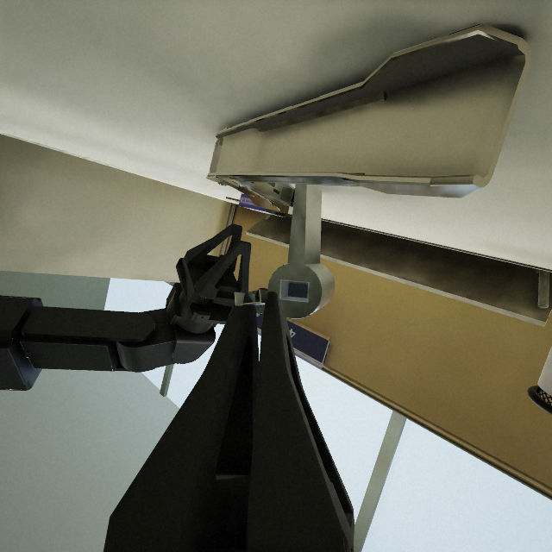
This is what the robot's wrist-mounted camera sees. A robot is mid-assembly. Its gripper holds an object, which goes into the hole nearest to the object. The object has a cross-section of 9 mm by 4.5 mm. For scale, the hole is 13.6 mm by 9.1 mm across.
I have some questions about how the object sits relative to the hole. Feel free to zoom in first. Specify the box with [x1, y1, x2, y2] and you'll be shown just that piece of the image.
[180, 220, 320, 360]
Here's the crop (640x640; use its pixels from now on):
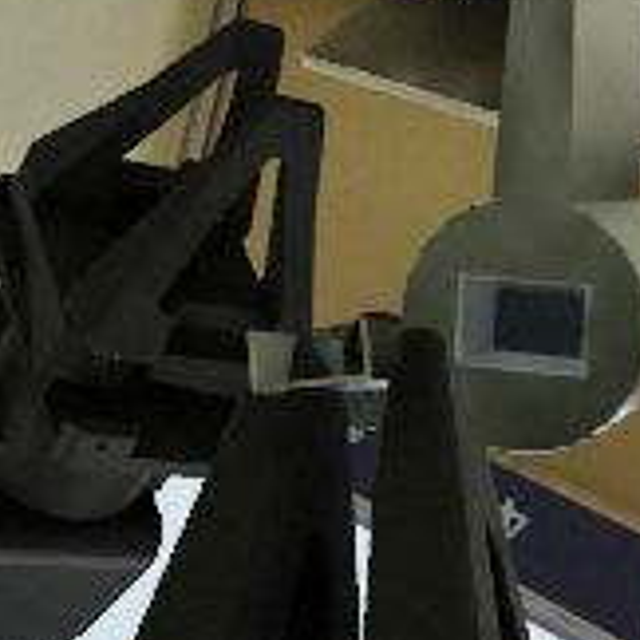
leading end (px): [387, 361]
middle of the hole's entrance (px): [521, 325]
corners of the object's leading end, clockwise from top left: [335, 341], [435, 330], [440, 382], [340, 392]
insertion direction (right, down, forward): [0.33, -0.05, 0.94]
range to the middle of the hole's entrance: 17.5 cm
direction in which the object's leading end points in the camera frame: [0.20, 0.08, 0.98]
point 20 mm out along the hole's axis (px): [463, 343]
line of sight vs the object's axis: 13°
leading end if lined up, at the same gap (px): [407, 361]
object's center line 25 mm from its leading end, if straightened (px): [264, 398]
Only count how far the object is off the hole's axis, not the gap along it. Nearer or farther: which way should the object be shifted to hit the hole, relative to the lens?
Nearer
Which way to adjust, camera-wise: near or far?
Near.
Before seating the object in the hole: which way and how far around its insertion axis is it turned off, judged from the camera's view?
counterclockwise 11°
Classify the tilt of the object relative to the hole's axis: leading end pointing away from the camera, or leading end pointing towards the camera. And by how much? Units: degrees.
away, 10°
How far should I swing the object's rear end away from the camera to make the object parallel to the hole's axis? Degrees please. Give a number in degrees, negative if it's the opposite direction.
10
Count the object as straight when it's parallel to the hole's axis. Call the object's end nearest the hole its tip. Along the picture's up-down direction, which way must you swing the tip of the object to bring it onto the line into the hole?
Upward
